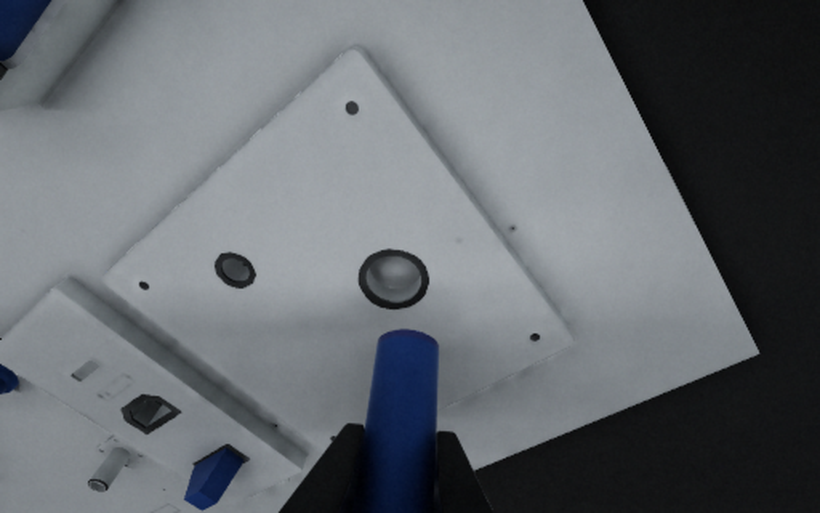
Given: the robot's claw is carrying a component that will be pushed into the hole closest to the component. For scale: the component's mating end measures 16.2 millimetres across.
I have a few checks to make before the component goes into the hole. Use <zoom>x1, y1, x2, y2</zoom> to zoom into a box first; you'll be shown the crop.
<zoom>230, 123, 620, 513</zoom>
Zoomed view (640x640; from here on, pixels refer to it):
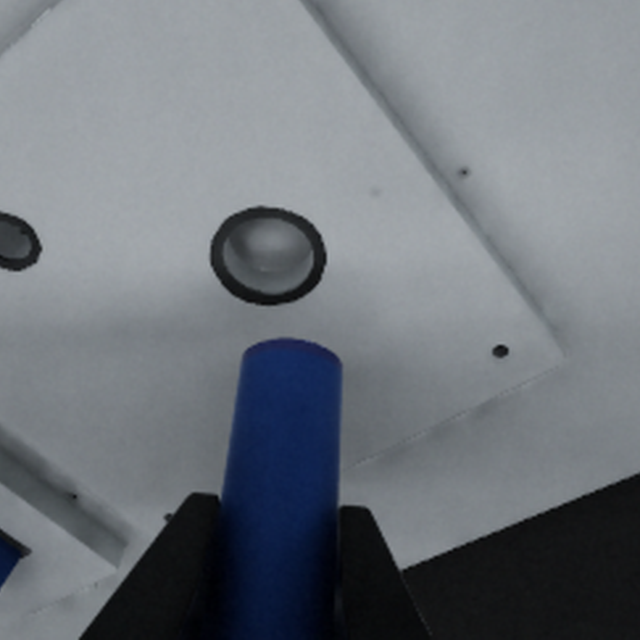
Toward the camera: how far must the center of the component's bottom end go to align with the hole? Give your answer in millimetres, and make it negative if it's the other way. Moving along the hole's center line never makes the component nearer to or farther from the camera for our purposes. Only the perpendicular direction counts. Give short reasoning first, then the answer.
Leading end at (292, 363), hole at (268, 257)
Gap along the axis ≈ 25.1 mm
Pushed straight in, it lands at (299, 273)
Its miss has a component of 12.0 px away from the camera
Scale that way ≈ 4.43 px/mm
Offset = 12.0 / 4.43 = 2.7 mm
Final answer: 2.7
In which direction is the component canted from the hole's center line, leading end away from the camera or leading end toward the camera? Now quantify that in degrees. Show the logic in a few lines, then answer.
If it were straight, the component would be seen about 42° from end-on
It's seen about 61° from end-on
Its rear end leans 61 - 42 = 19° away from the camera, so its leading end points toward the camera
Final answer: Toward, 19°
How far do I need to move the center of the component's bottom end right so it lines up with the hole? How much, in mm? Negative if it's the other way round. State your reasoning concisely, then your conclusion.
Leading end at (292, 363), hole at (268, 257)
Gap along the axis ≈ 25.1 mm
Pushed straight in, it lands at (299, 273)
Its miss has a component of 33.1 px right
Scale that way ≈ 5.32 px/mm
Offset = 33.1 / 5.32 = 6.2 mm
Final answer: -6.2
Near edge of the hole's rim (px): (272, 217)
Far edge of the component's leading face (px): (288, 387)
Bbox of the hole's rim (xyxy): [222, 217, 313, 294]
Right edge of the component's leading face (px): (343, 368)
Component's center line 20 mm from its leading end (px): (280, 491)
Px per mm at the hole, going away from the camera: 4.5
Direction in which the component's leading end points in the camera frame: [0.08, -0.75, 0.66]
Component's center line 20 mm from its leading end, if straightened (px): (283, 465)
